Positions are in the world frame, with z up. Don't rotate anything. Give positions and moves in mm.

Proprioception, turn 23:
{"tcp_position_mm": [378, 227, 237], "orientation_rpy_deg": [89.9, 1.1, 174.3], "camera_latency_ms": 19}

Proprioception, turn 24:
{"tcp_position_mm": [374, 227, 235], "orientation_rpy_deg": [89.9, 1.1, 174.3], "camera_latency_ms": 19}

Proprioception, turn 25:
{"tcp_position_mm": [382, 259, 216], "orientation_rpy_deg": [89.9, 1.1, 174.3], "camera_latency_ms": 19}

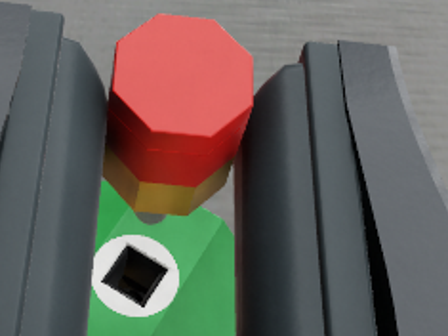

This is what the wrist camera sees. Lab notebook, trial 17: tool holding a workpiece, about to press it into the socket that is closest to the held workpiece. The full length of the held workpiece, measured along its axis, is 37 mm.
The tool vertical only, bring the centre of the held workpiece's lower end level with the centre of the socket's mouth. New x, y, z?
[382, 259, 204]
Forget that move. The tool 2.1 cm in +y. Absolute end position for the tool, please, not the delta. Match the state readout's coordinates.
[382, 280, 216]
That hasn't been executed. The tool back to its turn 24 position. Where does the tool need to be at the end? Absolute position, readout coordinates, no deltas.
[374, 227, 235]
